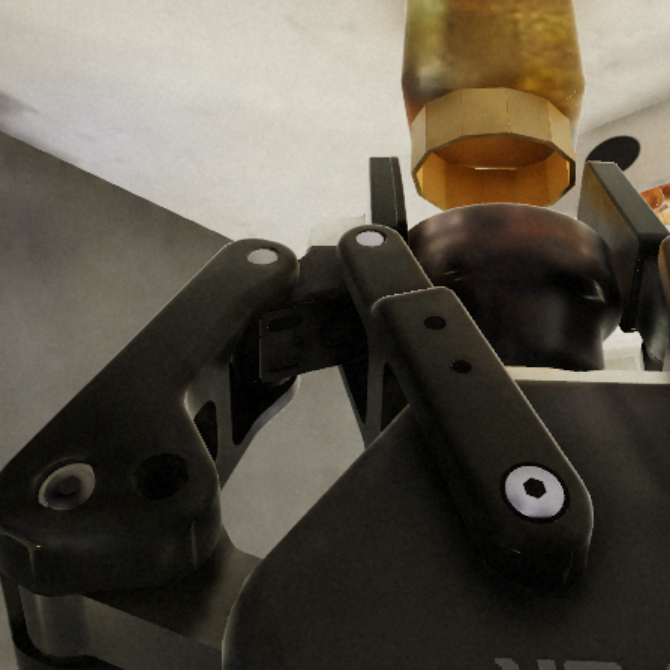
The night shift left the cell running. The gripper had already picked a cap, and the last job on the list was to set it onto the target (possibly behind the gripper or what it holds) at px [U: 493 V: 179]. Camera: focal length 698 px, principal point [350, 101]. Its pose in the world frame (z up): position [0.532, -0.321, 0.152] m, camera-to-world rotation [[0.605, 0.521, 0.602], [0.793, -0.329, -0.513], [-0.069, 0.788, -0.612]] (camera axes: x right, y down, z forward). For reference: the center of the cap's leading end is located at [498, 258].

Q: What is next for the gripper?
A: Tilt the cap's tail end 8° away from the camera, pivoting on its leading end. Shift the cap 3.0 mm away from the camera. Then slide it straight on.

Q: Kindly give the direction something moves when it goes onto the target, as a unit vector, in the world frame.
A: [0.00, 0.00, -1.00]

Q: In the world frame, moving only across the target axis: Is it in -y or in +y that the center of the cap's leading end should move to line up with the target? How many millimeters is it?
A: -y, 1.4 mm

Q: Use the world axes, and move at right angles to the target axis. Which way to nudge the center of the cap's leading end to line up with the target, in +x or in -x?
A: +x

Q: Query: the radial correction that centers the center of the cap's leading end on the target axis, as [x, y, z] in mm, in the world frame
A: [2.6, -1.4, 0.0]

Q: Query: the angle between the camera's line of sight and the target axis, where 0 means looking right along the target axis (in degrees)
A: 58°

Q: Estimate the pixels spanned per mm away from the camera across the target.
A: 2.2

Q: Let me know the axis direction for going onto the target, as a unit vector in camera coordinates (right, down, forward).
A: [0.07, -0.79, 0.61]

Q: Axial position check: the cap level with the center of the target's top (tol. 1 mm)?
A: No

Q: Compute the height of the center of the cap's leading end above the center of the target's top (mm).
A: 22.0 mm

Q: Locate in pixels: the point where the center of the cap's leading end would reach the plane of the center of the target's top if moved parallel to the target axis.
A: [493, 172]

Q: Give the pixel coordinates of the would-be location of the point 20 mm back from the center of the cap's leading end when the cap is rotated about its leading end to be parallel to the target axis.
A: [504, 351]

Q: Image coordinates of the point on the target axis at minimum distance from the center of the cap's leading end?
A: [498, 264]
